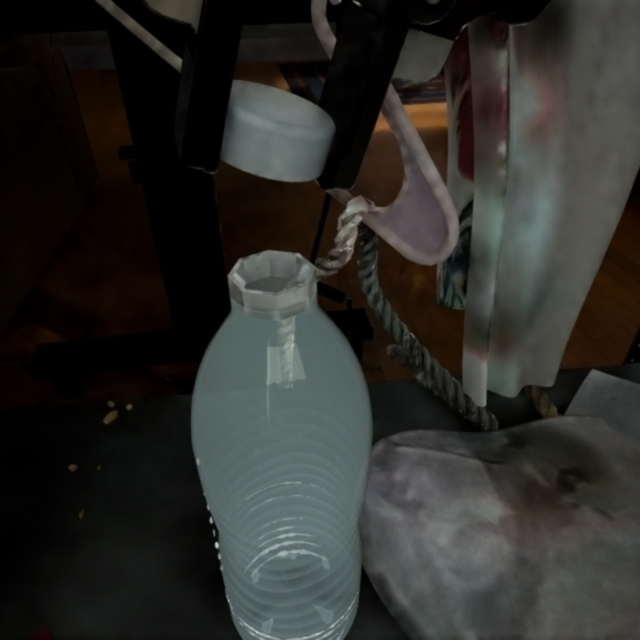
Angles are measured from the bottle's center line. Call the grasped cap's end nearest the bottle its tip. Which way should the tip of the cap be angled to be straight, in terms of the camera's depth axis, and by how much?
Toward the camera, 3°
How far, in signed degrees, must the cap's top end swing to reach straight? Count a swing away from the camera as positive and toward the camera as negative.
+3°
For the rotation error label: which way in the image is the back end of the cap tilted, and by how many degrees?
Right, 18°
